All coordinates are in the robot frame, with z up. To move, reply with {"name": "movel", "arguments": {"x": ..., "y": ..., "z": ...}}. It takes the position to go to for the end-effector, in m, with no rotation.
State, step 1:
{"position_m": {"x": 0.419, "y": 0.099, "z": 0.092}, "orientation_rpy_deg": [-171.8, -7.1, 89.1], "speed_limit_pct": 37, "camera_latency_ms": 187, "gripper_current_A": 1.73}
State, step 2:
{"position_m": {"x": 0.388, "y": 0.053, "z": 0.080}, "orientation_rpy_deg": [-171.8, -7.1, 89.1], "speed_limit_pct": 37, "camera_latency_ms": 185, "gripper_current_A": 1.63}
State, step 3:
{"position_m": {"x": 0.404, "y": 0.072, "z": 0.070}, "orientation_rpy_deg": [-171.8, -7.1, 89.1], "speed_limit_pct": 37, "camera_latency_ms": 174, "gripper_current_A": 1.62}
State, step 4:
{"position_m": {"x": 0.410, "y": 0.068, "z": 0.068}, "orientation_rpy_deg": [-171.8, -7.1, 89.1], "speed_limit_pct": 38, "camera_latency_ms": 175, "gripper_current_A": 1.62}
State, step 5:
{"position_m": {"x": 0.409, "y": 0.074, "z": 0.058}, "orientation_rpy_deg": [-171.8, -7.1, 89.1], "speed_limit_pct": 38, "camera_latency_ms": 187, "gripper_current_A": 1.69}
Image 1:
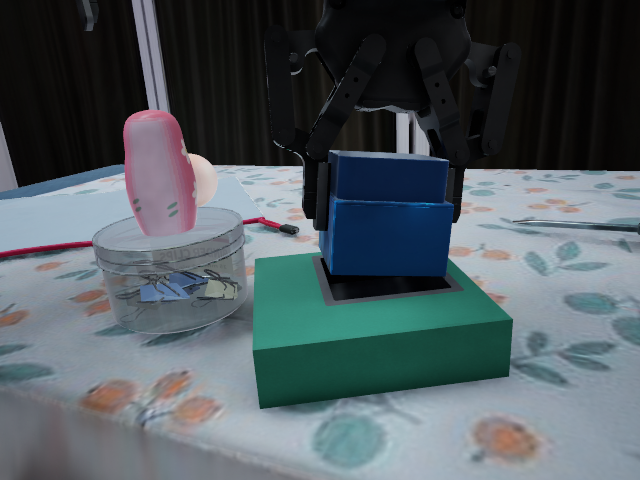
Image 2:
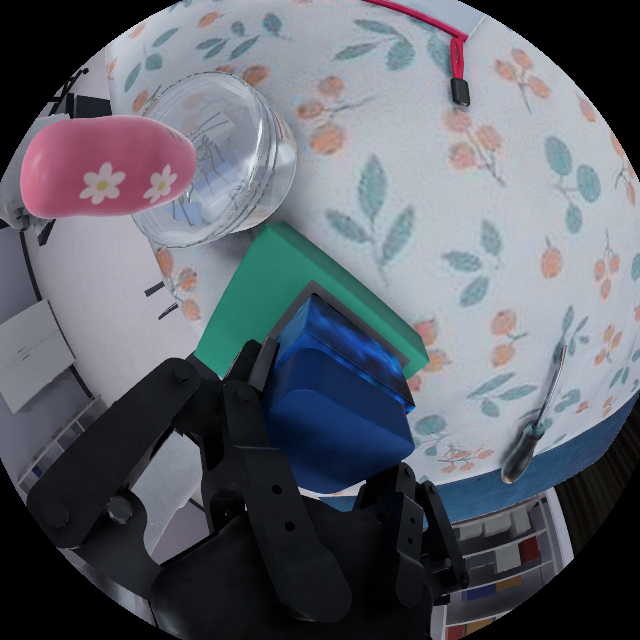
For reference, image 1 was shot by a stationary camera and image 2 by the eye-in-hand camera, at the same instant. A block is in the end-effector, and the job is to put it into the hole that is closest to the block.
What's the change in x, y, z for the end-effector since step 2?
{"x": 0.021, "y": 0.021, "z": -0.022}
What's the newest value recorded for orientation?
[-171.8, -7.1, 89.1]
